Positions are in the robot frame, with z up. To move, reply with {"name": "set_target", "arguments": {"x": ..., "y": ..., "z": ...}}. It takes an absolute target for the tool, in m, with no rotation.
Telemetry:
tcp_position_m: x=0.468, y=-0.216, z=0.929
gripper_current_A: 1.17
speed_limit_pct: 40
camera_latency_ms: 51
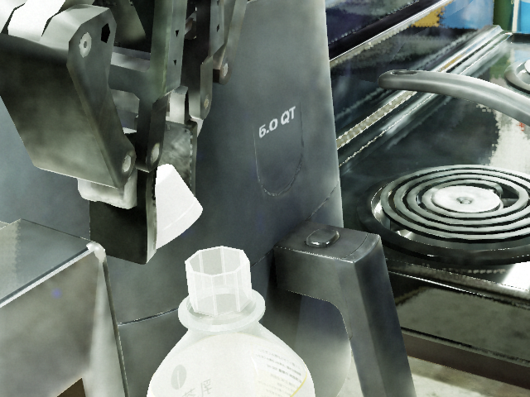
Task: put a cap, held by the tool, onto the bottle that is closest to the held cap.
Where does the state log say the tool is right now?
x=0.468, y=-0.216, z=0.929
